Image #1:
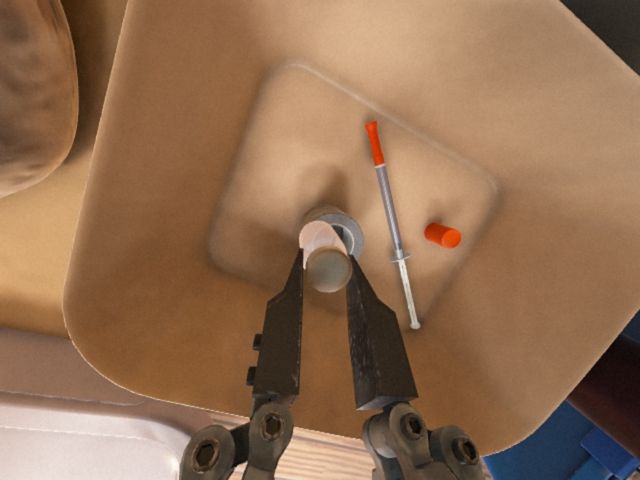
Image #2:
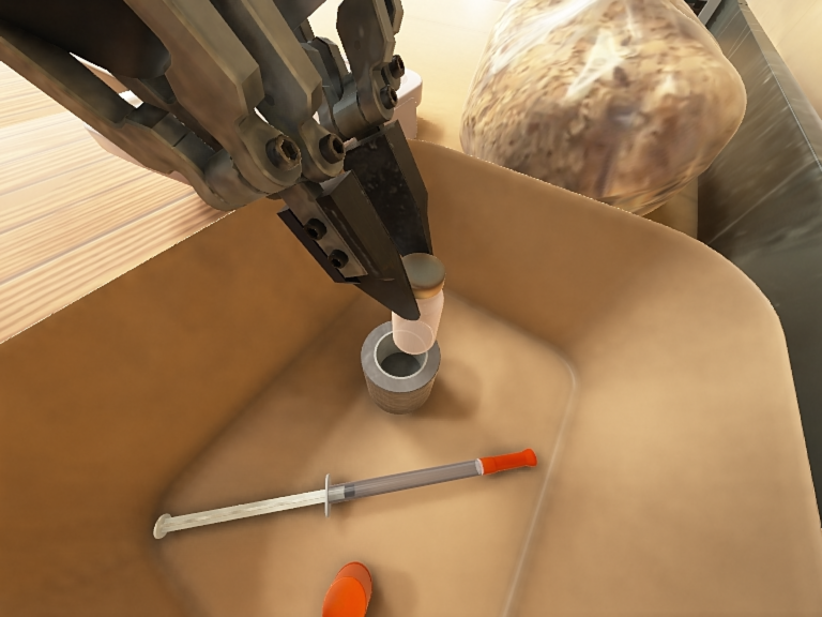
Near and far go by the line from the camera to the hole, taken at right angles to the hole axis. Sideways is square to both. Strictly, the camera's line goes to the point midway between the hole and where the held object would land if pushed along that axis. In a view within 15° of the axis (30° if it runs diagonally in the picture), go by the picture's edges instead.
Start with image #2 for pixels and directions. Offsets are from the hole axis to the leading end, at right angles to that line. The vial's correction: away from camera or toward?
Toward the camera.

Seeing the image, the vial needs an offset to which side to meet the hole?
The left

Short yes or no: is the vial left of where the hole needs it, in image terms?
No

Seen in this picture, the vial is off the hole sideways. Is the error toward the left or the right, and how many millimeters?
Toward the right, 6.2 mm
